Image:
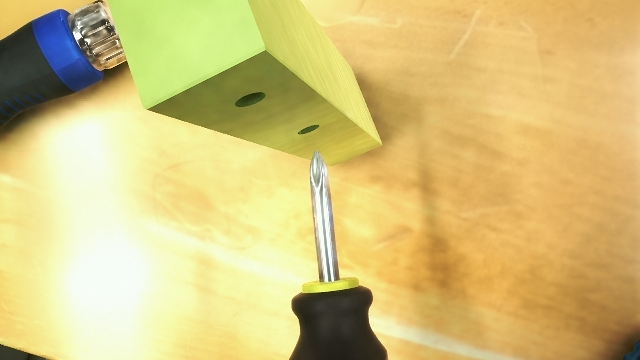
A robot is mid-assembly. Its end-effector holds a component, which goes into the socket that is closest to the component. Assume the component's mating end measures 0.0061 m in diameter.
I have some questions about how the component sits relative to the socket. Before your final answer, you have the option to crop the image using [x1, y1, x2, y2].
[250, 120, 400, 270]
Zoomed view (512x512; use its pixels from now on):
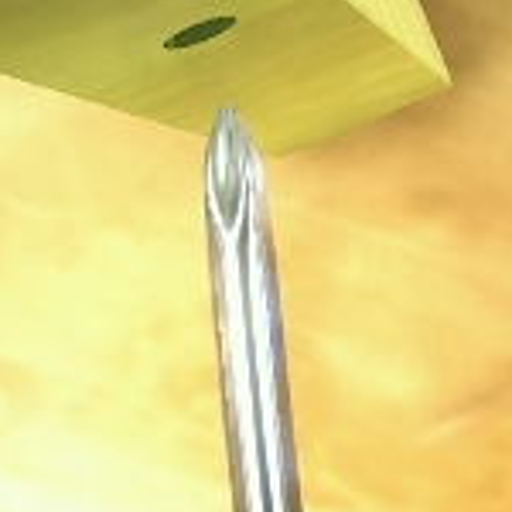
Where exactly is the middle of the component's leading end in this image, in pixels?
(227,107)
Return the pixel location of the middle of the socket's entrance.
(199,33)
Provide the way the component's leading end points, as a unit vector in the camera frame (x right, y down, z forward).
[-0.10, -0.99, 0.14]
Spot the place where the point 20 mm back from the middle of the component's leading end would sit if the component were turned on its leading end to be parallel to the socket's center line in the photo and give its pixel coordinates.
(307,316)
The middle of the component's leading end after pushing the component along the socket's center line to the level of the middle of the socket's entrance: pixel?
(203,44)
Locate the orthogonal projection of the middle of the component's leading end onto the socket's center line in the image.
(224,97)
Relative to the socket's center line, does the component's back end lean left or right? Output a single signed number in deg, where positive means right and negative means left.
-15
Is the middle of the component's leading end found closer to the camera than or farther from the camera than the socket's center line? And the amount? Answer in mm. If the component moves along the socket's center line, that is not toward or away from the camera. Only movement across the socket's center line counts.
4.5 mm farther
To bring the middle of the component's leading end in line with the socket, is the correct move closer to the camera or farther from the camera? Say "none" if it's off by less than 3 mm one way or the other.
closer
